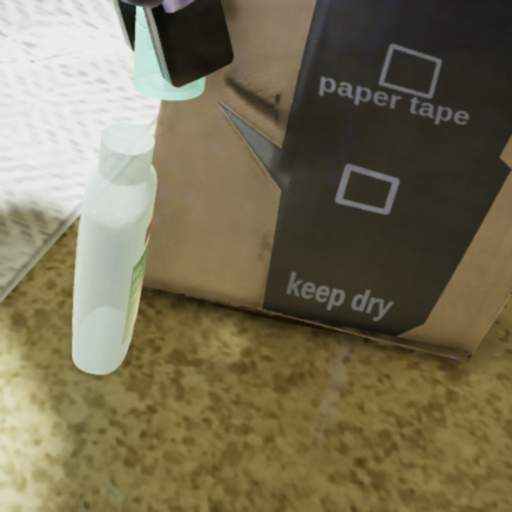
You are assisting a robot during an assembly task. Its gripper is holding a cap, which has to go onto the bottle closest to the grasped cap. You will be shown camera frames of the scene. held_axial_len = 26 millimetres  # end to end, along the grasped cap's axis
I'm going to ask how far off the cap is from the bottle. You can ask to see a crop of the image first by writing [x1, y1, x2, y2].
[70, 20, 290, 240]
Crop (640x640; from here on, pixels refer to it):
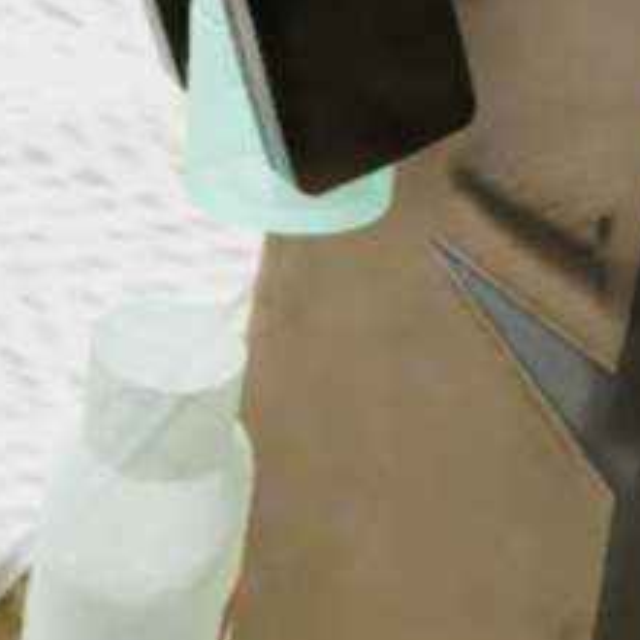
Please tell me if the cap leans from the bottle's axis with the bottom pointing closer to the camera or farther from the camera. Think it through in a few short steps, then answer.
Bottom at [288, 193]
10 mm back along its center line: [293, 105]
If it were straight, that would be at [300, 114]
The difference has a component of 9.1 px farther from the camera
At about 4.97 px/mm, that's 9.1 / 4.97 = 1.8 mm
Its top leans asin(1.8 / 10) = 10° that way, so its bottom points closer to the camera
=> closer
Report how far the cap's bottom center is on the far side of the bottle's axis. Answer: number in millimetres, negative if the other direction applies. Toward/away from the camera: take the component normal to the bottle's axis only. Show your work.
Bottom at [288, 193], bottle at [168, 344]
Gap along the axis ≈ 20.7 mm
Pushed straight on, it lands at [264, 346]
Its miss has a component of 12.2 px farther from the camera
Scale that way ≈ 5.26 px/mm
Offset = 12.2 / 5.26 = 2.3 mm
=> 2.3
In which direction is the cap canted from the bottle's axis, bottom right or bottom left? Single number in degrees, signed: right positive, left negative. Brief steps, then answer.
Bottom at [288, 193]
10 mm back along its center line: [293, 105]
If it were straight, that would be at [300, 114]
The difference has a component of 8.1 px left
At about 9.48 px/mm, that's 8.1 / 9.48 = 0.9 mm
Its top leans asin(0.9 / 10) = 5° that way, so its bottom points right
=> 5
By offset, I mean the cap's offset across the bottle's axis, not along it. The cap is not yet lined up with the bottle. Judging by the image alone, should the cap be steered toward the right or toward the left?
Toward the left
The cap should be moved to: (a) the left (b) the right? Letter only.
a
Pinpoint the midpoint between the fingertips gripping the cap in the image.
[322, 103]
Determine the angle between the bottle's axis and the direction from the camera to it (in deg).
53°
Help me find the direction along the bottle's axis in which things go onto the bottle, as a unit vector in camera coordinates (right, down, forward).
[-0.20, 0.71, 0.67]
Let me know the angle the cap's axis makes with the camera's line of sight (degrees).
68°
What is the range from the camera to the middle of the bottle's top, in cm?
30.0 cm
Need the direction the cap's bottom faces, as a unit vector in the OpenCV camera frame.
[-0.11, 0.84, 0.54]
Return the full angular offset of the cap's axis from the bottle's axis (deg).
12°
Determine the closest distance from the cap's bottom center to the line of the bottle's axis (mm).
10.9 mm
